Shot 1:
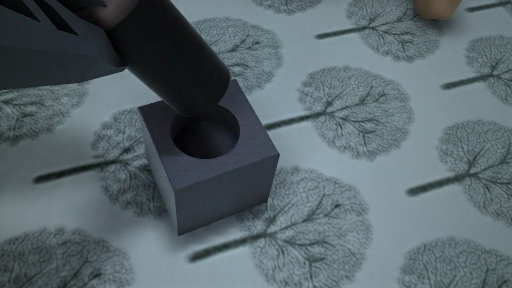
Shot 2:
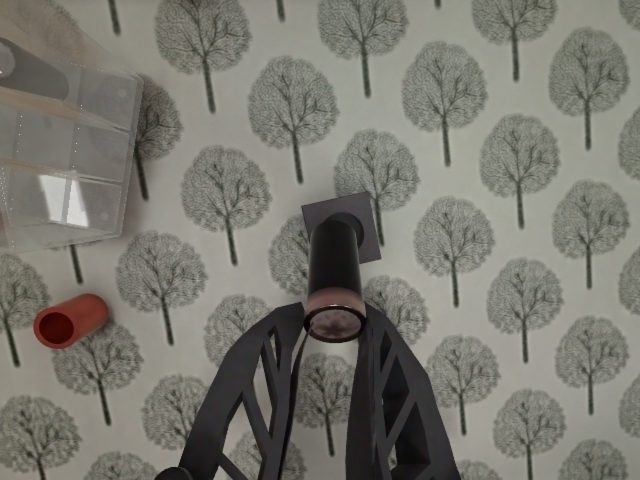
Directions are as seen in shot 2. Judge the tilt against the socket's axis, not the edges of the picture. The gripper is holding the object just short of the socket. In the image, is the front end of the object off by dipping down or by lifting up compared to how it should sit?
up

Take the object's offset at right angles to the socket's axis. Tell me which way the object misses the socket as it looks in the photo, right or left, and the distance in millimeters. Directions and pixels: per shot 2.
Left, 5.8 millimeters

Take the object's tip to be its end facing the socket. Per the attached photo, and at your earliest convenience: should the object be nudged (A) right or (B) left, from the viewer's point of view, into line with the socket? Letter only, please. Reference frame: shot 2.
A

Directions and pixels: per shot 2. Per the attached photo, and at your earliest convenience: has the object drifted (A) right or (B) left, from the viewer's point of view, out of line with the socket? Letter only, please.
B

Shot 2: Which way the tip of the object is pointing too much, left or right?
It points too much to the right.

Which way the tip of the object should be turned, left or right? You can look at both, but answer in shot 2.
It should be turned to the left.

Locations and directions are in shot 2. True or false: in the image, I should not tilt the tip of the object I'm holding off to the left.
False
